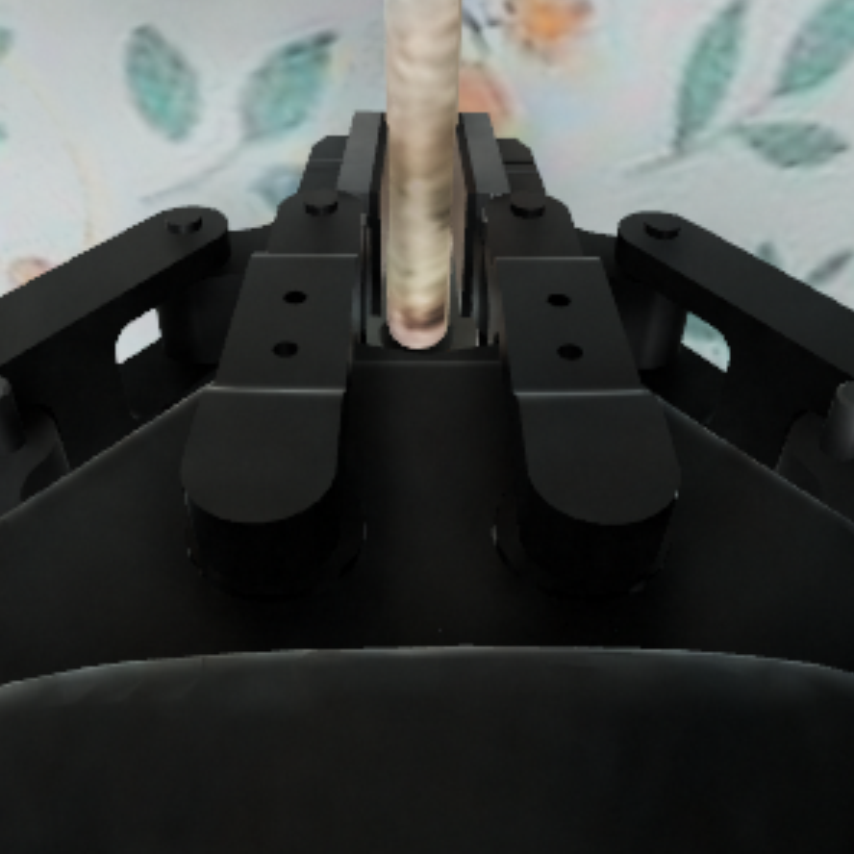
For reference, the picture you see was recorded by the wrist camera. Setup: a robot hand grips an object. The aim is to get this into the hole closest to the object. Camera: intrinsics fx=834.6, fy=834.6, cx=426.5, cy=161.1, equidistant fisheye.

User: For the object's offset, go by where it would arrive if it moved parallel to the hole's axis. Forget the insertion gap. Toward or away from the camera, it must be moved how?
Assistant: Away from the camera
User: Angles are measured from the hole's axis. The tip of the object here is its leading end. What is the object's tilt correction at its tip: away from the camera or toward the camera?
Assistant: The tip needs 9° toward the camera.
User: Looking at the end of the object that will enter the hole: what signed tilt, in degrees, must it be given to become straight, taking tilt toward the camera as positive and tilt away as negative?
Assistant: 9°
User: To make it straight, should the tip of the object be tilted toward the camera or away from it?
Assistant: The tip should be tilted 9° toward the camera.
